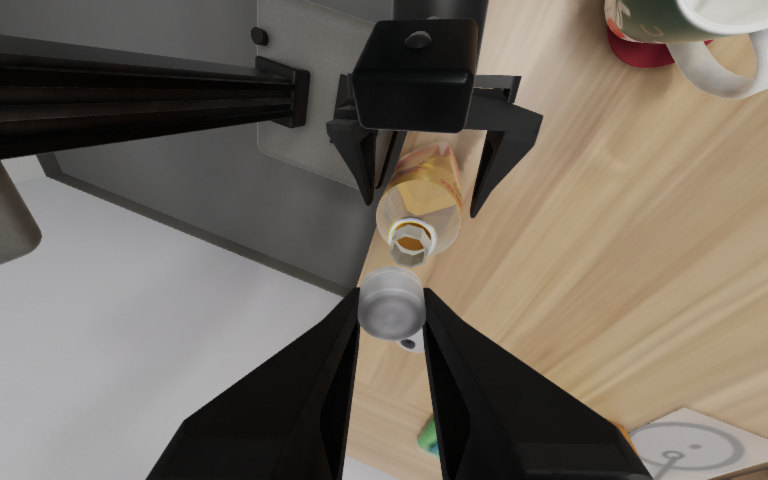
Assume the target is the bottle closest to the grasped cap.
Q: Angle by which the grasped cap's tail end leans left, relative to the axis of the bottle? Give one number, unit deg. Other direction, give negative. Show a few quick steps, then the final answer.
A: Leading end at (391, 293)
10 mm back along its center line: (391, 308)
If it were straight, that would be at (386, 308)
The difference has a component of 4.7 px right
At about 2.33 px/mm, that's 4.7 / 2.33 = 2.0 mm
Its tail end leans asin(2.0 / 10) = 12° that way, so its leading end points left
Final answer: -12

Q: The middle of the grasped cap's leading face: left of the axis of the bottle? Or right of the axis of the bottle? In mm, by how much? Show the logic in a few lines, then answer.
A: Leading end at (391, 293), bottle at (408, 251)
Gap along the axis ≈ 37.3 mm
Pushed straight on, it lands at (404, 250)
Its miss has a component of 3.9 px left
Scale that way ≈ 1.7 px/mm
Offset = 3.9 / 1.7 = 2.3 mm
Final answer: 2.3 mm left

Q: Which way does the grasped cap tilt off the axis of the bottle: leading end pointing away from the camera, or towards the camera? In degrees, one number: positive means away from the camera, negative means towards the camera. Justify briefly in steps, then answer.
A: Leading end at (391, 293)
10 mm back along its center line: (391, 308)
If it were straight, that would be at (386, 308)
The difference has a component of 1.6 px towards the camera
At about 1.64 px/mm, that's 1.6 / 1.64 = 1.0 mm
Its tail end leans asin(1.0 / 10) = 6° that way, so its leading end points away from the camera
Final answer: 6

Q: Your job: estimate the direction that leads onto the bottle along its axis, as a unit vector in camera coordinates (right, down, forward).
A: [0.23, -0.49, 0.84]

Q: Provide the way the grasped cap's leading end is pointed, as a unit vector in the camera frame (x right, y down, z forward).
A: [0.02, -0.46, 0.89]
